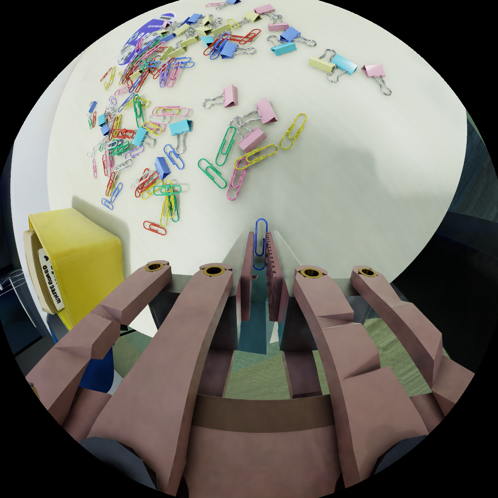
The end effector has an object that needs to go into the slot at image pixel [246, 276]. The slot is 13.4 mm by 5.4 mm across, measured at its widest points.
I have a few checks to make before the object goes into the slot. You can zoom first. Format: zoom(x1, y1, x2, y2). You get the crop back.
zoom(220, 210, 320, 310)
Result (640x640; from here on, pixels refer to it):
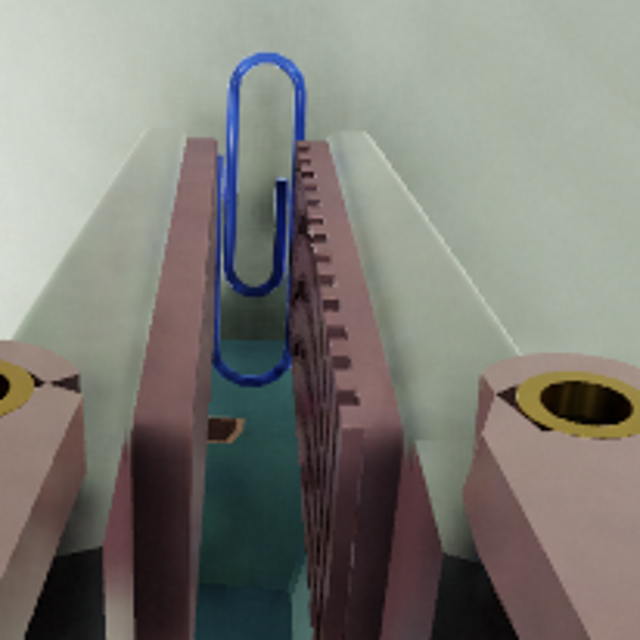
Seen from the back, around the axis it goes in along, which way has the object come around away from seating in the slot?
Counterclockwise
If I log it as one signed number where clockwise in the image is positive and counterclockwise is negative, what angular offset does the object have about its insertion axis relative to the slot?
-9.8°
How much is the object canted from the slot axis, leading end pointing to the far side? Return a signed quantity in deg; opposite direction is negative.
+0.8
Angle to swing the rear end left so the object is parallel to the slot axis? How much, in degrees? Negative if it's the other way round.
+4.5
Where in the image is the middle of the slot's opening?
x=172, y=427
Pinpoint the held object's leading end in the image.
x=250, y=386
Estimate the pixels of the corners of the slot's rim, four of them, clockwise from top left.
x=118, y=413, x=241, y=419, x=229, y=441, x=102, y=434
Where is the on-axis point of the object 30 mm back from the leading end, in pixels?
x=258, y=89
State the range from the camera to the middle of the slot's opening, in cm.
11.8 cm
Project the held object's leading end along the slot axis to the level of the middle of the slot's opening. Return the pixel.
x=252, y=423
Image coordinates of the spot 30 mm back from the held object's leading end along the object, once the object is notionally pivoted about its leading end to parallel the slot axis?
x=233, y=89
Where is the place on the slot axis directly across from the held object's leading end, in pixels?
x=169, y=390
